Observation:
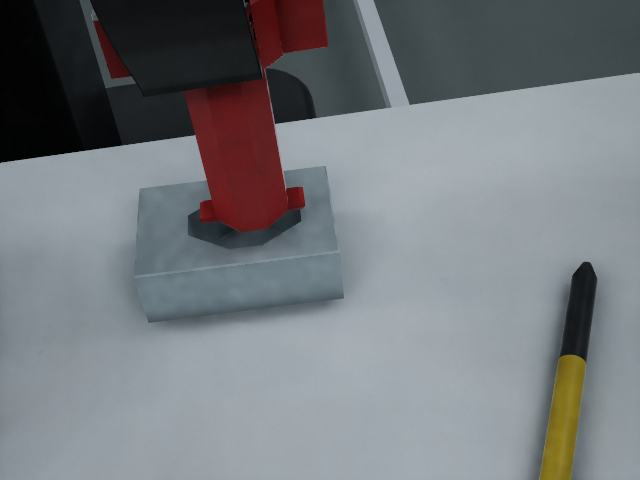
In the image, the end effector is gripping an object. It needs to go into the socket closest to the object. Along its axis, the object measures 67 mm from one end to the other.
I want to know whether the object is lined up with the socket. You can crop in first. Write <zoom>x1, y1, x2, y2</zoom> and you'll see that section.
<zoom>120, 10, 420, 310</zoom>
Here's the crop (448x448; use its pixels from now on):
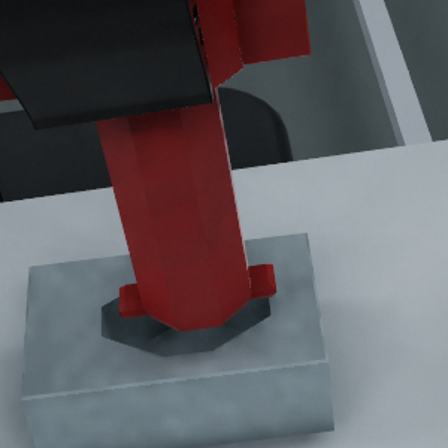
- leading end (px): (199,299)
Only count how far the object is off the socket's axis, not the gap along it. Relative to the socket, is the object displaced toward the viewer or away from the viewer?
Toward the viewer
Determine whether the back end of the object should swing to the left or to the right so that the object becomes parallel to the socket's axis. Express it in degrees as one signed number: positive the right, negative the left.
1.7
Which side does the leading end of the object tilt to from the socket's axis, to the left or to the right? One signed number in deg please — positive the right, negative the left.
1.7
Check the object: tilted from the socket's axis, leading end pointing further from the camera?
no
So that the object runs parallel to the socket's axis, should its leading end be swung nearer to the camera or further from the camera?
further
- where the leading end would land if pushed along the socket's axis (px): (202,315)
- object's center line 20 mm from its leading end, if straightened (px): (185,217)
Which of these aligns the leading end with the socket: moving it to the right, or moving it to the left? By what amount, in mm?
3 mm left
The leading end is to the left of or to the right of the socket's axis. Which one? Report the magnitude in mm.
3 mm right
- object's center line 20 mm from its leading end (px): (180,213)
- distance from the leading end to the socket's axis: 4 mm
